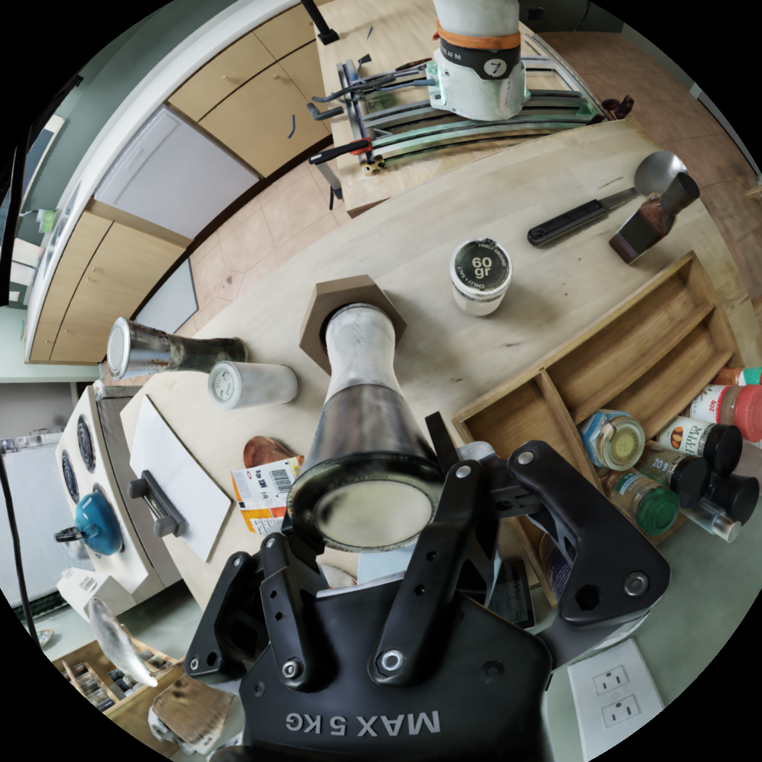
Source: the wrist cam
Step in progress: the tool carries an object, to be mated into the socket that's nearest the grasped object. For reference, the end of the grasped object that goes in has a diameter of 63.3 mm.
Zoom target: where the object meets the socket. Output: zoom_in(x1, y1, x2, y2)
zoom_in(220, 270, 530, 580)
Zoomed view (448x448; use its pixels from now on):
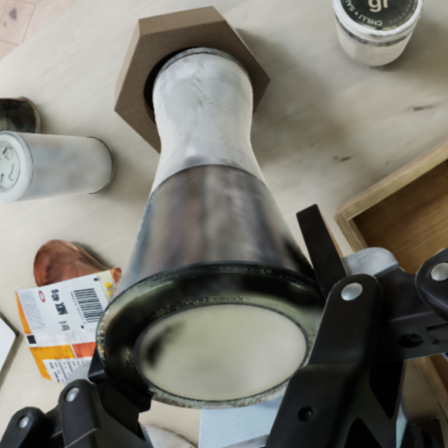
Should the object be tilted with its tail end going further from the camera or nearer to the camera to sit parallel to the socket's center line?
further
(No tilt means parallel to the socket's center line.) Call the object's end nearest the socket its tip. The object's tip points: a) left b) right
b
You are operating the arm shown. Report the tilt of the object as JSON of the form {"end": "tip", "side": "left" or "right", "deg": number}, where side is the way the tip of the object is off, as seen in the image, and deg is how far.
{"end": "tip", "side": "right", "deg": 6}
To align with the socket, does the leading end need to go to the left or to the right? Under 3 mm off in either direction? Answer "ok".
left
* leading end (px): (202, 96)
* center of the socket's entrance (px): (193, 94)
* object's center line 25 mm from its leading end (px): (203, 111)
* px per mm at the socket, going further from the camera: 1.4
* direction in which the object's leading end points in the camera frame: [-0.08, -0.48, 0.87]
